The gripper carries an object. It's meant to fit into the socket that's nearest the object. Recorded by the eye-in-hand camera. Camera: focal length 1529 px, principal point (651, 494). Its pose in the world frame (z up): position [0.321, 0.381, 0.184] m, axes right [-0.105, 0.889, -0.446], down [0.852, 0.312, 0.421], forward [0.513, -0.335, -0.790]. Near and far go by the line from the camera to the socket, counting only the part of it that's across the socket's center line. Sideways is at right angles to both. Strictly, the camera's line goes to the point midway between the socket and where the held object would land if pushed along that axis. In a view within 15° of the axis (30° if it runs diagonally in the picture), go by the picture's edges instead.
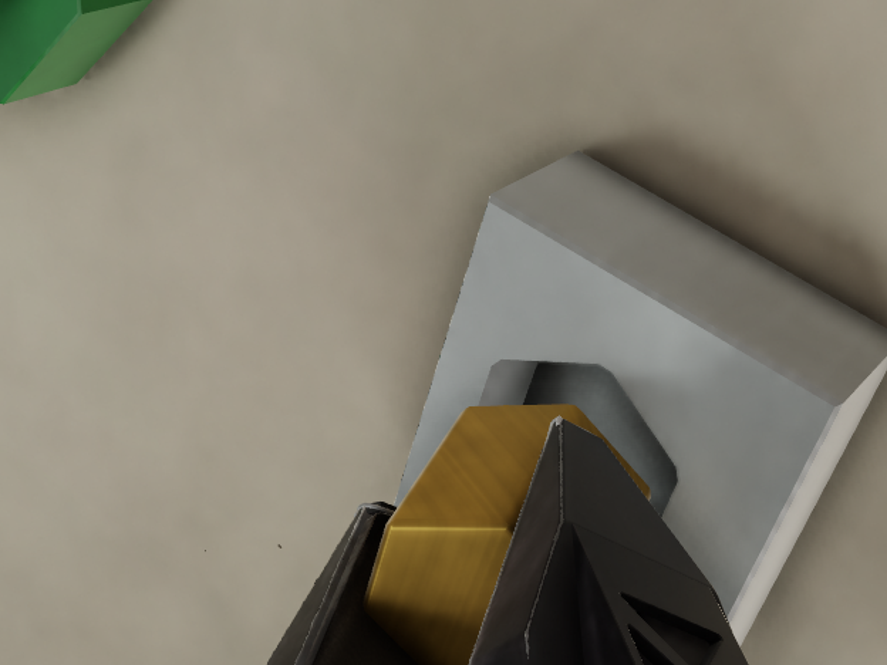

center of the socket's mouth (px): (566, 464)
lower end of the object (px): (544, 487)
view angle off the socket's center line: 39 deg
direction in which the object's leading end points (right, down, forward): [0.26, -0.57, 0.78]
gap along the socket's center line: 5 mm
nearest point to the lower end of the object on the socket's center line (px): (542, 484)
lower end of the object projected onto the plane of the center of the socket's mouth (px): (568, 467)
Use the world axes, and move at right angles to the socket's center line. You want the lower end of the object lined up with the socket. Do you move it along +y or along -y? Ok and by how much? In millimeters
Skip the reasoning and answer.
0 mm
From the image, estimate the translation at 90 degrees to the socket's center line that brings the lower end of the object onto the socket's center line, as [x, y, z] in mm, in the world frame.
[-0.3, -0.2, 0.0]
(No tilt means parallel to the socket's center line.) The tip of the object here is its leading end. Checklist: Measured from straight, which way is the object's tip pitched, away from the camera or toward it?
The tip is pitched 2° away from the camera.
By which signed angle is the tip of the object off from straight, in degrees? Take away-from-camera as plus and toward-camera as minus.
+2°
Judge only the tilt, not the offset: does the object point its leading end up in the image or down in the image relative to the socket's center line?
up
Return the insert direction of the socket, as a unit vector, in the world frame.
[0.00, 0.00, -1.00]
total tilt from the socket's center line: 14 deg
